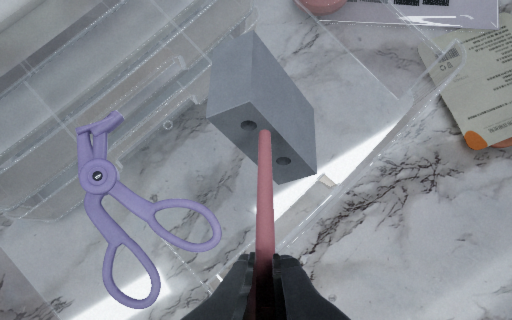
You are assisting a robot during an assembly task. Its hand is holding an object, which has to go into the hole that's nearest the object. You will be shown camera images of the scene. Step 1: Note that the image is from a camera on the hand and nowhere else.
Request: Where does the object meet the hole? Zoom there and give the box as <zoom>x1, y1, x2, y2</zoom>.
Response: <zoom>190, 100, 320, 230</zoom>
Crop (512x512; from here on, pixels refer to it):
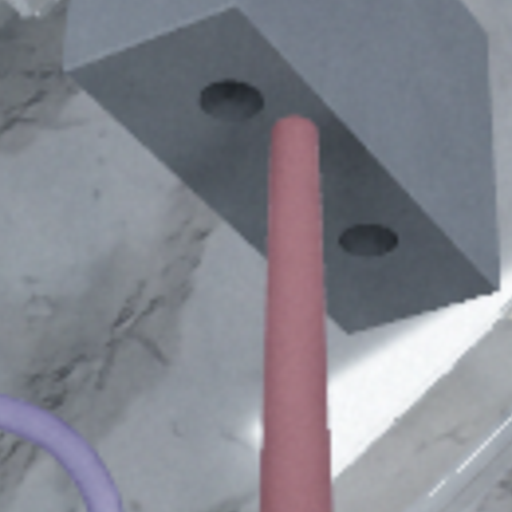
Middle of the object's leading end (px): [294, 126]
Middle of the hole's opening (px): [231, 101]
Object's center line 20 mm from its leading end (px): [294, 297]
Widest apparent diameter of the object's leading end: 47 px
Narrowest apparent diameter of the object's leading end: 28 px
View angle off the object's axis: 53.1°
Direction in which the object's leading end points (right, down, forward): [0.01, -0.83, 0.55]
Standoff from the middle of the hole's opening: 5.3 mm
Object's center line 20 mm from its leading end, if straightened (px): [290, 296]
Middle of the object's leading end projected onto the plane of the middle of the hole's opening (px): [295, 84]
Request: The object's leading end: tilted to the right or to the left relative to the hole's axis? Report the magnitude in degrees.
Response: 1.2° left
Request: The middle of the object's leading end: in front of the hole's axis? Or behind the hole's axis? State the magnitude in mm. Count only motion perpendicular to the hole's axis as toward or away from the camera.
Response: 3.0 mm in front
